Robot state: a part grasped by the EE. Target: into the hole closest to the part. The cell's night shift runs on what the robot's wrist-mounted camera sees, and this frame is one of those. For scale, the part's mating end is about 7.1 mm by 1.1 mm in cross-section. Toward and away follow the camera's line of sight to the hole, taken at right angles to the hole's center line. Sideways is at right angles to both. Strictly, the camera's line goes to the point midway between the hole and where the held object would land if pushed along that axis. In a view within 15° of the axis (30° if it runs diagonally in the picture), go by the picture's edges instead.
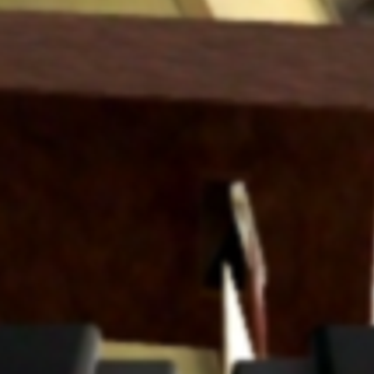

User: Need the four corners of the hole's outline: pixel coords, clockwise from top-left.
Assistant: [202, 179], [247, 182], [245, 291], [202, 287]

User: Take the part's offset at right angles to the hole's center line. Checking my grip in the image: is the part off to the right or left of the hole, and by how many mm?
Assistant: Right, 1 mm

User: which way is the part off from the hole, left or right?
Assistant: right

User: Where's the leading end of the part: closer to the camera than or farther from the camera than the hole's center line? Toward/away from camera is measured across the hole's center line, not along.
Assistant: closer

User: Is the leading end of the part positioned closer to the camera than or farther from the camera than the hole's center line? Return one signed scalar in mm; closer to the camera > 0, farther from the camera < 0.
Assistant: 3

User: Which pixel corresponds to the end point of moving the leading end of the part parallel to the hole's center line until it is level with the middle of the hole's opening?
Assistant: [249, 216]

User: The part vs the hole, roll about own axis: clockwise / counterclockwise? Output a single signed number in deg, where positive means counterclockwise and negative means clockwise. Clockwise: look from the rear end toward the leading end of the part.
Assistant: 15

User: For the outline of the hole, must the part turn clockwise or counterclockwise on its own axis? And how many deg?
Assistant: clockwise, 15°

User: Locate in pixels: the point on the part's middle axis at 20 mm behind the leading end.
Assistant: [252, 311]

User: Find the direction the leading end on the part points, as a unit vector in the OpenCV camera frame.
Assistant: [0.00, -0.55, 0.84]

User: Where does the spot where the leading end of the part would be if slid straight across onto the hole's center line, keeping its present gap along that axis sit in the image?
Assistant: [222, 240]

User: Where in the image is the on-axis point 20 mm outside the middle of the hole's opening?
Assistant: [180, 327]

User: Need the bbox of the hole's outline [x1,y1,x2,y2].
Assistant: [202, 179, 247, 291]

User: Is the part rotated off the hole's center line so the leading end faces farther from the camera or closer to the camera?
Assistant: farther

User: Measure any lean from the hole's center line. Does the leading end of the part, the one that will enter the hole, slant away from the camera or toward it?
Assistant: away

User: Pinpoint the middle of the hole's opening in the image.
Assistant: [224, 236]

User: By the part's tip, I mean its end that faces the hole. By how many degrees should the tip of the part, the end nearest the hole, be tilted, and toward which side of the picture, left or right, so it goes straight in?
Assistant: 9° to the right

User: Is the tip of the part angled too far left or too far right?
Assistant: Too far left
